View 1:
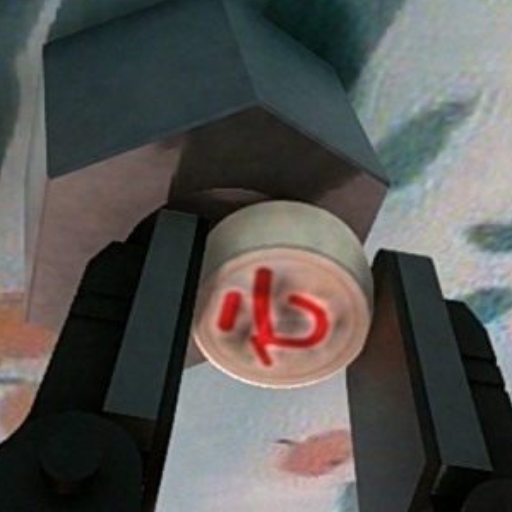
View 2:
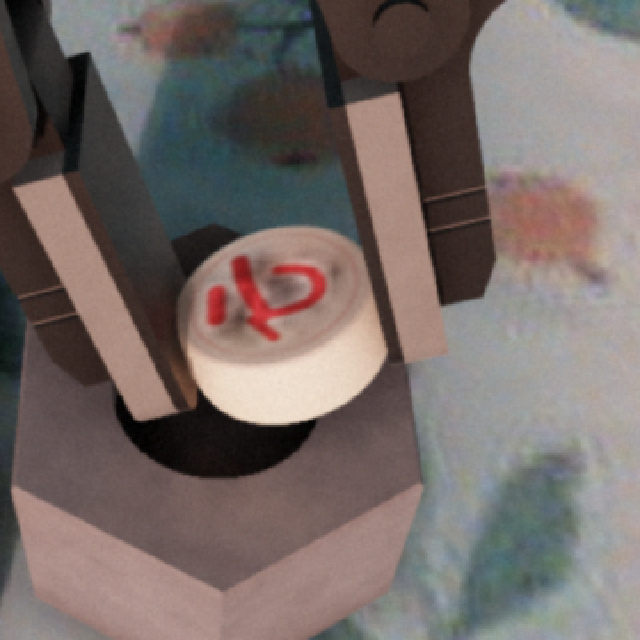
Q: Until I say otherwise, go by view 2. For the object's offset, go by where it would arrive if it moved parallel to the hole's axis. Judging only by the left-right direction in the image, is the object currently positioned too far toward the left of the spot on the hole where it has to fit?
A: No

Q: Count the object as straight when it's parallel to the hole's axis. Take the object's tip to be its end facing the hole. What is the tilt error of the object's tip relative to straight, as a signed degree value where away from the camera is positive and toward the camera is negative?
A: -7°

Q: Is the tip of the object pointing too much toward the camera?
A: Yes

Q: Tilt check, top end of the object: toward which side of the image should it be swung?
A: Right

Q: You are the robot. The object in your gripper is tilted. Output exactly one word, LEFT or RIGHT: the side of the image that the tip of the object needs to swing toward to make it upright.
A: LEFT

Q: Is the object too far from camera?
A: Yes

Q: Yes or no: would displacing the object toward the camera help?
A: Yes
